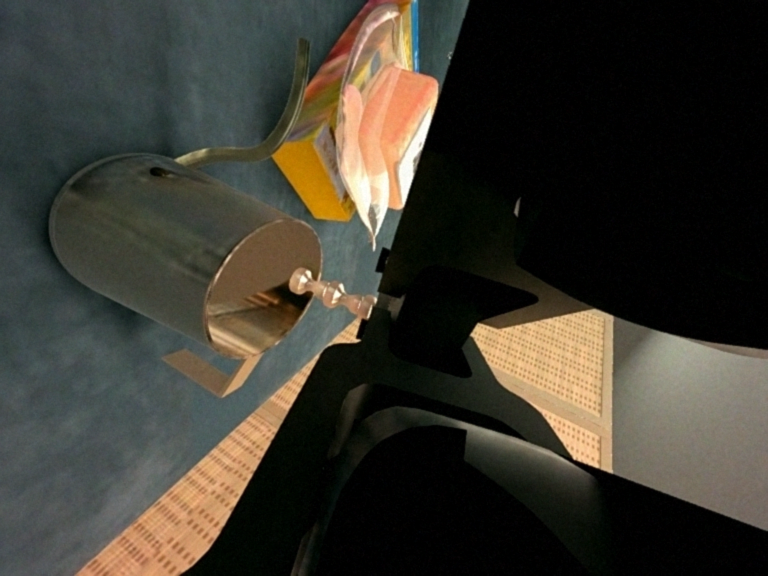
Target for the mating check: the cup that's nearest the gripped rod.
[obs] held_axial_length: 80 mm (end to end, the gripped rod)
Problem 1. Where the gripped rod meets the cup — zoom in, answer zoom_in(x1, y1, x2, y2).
zoom_in(80, 100, 430, 450)
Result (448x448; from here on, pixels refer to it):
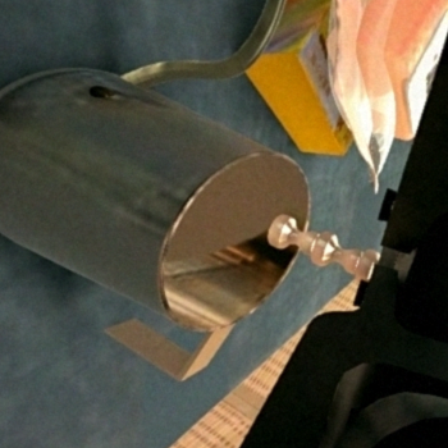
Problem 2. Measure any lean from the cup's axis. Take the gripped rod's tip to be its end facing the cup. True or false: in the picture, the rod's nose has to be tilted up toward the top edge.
True
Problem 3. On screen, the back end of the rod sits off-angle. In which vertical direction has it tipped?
Up
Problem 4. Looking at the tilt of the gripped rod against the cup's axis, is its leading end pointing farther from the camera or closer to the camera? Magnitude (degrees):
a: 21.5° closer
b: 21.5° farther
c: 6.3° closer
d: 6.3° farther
c
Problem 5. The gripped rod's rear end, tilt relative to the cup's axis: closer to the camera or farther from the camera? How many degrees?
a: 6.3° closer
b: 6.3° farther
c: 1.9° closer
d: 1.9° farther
b
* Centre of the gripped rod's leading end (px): (276, 229)
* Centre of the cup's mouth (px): (252, 244)
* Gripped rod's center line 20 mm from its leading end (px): (328, 250)
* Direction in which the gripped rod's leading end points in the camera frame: [-0.92, -0.36, 0.15]
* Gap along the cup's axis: 6 mm
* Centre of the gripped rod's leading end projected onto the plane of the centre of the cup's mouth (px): (263, 223)
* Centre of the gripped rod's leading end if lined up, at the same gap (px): (265, 250)
